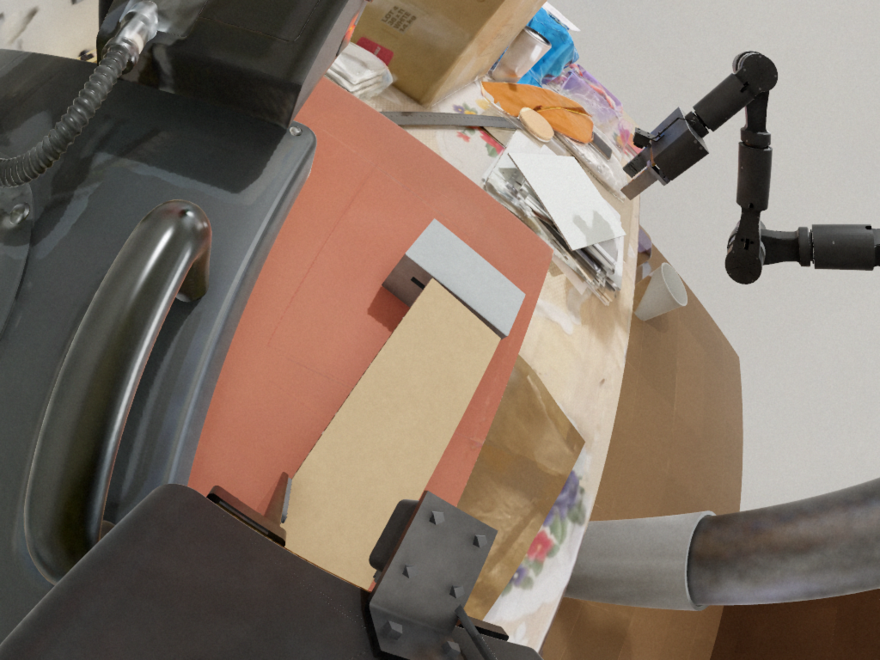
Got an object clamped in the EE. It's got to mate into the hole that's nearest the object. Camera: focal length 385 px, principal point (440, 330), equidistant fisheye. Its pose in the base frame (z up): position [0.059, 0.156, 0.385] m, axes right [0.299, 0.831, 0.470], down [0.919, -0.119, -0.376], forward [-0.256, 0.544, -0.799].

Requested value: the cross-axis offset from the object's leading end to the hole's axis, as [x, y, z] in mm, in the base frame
[-6.1, -5.5, -23.2]

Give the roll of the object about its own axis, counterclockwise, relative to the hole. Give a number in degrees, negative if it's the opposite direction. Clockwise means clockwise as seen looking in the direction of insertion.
-3

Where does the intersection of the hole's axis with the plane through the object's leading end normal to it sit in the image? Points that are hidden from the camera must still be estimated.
(440, 316)

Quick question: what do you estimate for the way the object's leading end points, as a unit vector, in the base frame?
[-0.66, 0.75, 0.02]

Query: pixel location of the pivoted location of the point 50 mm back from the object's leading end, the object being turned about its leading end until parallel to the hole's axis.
(434, 367)

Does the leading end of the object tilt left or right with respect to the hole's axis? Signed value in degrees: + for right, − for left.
1

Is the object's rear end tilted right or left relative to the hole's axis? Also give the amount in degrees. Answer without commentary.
Left, 1 deg

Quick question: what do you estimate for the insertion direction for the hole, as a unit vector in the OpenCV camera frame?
[0.42, -0.70, 0.58]

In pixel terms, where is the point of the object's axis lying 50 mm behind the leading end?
(432, 367)

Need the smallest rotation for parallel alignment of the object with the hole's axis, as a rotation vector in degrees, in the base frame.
[-1, -1, 1]

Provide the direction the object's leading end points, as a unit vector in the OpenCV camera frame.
[0.44, -0.70, 0.56]

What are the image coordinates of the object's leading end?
(466, 309)

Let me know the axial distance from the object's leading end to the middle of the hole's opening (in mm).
10.9 mm

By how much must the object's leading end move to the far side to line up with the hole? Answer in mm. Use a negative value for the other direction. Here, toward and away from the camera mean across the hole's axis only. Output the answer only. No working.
20.8

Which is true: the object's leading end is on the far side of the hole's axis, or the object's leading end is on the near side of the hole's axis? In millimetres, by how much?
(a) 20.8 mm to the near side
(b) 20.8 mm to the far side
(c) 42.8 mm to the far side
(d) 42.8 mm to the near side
a
